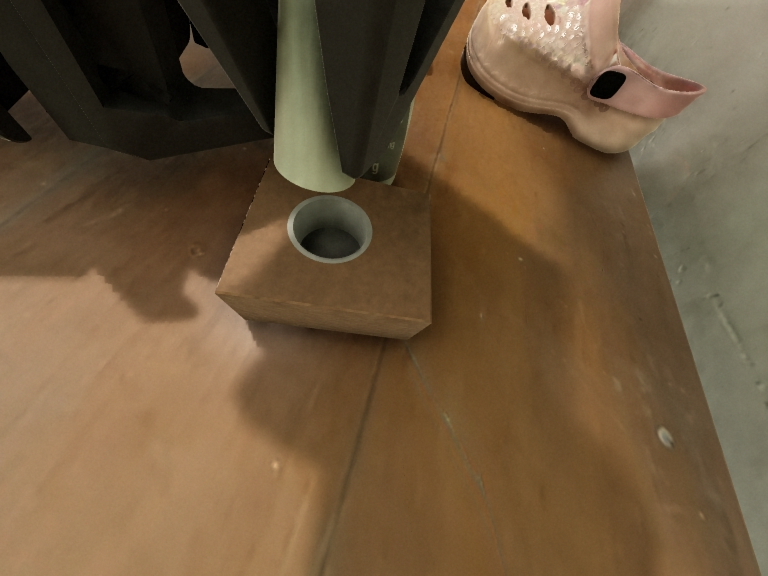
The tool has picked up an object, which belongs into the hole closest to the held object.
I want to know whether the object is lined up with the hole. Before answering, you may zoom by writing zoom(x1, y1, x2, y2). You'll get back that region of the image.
zoom(140, 0, 460, 320)
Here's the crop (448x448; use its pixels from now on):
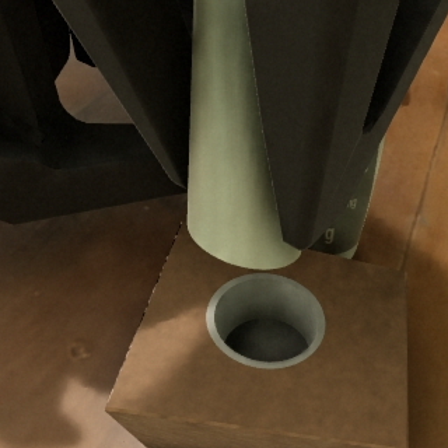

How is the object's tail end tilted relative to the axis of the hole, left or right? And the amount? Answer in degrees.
right, 7 deg

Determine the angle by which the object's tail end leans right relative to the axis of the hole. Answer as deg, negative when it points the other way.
7

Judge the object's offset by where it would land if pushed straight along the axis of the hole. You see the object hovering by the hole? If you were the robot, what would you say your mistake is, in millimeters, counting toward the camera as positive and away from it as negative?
+3 mm

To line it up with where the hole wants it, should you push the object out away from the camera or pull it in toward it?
Push out

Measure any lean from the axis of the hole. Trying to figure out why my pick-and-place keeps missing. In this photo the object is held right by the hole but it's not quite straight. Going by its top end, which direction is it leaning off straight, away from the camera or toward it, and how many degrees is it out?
Away from the camera, 11°

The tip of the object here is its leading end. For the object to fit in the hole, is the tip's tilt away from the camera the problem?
No

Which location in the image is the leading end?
[247, 236]

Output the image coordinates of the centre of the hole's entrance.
[268, 317]

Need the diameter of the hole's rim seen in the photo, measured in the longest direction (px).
105 px

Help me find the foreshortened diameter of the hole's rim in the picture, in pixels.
83 px

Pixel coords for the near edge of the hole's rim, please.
[269, 362]

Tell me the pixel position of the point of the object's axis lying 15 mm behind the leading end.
[257, 119]

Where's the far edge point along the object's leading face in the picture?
[246, 208]

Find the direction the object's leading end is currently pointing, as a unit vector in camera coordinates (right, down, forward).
[-0.30, 0.57, 0.77]

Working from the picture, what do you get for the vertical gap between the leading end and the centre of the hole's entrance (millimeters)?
24 mm

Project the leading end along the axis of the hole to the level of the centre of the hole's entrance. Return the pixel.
[252, 326]

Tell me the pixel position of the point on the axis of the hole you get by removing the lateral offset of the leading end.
[269, 227]
